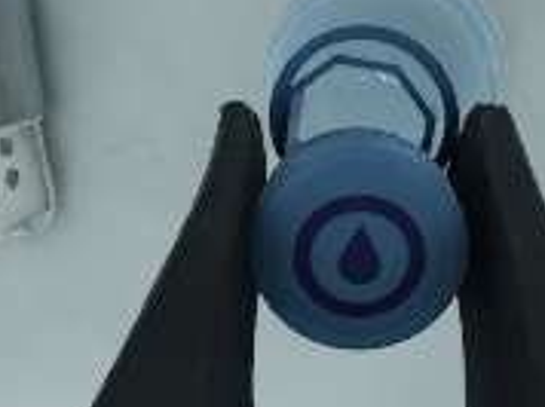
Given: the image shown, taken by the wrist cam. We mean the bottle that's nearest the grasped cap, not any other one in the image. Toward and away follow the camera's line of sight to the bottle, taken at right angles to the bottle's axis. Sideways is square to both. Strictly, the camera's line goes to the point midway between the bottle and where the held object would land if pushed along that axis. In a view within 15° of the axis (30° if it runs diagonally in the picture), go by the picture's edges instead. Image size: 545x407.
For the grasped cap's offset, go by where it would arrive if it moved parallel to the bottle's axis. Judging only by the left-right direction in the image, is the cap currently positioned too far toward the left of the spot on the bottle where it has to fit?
No
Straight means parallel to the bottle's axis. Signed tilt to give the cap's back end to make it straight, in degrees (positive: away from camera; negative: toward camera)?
+4°
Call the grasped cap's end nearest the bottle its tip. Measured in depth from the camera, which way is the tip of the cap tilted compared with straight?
Away from the camera
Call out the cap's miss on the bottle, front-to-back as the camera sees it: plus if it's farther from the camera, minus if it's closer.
+13 mm
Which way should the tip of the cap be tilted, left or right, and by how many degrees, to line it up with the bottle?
Right, 7 degrees
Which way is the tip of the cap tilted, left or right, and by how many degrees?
Left, 7 degrees
